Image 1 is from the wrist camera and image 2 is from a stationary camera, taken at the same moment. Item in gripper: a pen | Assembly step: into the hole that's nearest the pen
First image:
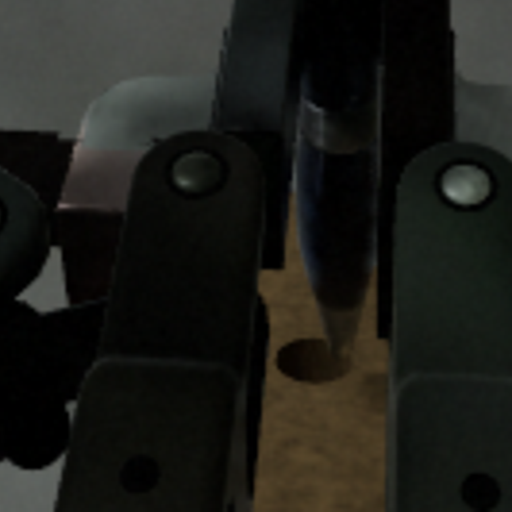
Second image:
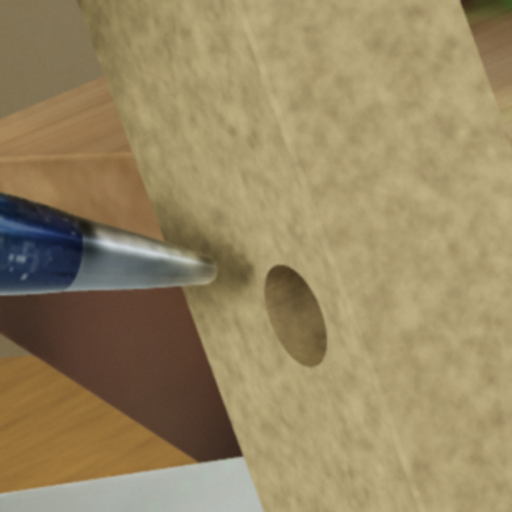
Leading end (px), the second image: (212, 270)
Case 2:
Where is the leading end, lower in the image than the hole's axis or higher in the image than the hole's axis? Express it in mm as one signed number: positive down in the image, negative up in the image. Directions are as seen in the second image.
-8
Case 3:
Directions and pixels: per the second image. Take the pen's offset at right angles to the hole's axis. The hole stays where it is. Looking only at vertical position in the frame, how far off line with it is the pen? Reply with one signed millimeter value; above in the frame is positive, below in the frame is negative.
+8 mm
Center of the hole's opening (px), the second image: (295, 316)
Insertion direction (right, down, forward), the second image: [0.82, -0.34, 0.46]
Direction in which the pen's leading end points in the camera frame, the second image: [0.84, 0.08, 0.54]
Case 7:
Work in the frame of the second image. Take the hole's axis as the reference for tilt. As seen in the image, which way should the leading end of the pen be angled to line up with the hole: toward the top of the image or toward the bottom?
top
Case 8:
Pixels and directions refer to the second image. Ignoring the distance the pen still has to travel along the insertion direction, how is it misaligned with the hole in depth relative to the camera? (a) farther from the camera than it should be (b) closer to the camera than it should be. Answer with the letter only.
a
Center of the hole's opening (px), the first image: (314, 360)
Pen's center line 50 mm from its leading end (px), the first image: (338, 128)
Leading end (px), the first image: (340, 354)
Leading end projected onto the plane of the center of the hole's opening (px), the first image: (338, 390)
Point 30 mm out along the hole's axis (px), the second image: (64, 408)
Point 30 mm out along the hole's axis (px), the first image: (324, 178)
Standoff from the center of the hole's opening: 6 mm
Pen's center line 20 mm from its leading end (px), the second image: (53, 250)
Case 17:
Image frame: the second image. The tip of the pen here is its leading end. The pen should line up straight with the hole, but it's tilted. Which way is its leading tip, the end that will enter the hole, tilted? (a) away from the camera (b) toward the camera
a
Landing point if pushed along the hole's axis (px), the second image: (258, 252)
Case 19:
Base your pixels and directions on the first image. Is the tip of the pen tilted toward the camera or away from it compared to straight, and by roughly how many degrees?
Away from the camera, 25°
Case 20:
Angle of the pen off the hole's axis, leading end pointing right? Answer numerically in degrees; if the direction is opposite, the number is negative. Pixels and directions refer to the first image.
2
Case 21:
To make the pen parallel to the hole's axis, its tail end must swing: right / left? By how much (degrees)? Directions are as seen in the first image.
Right, 2°
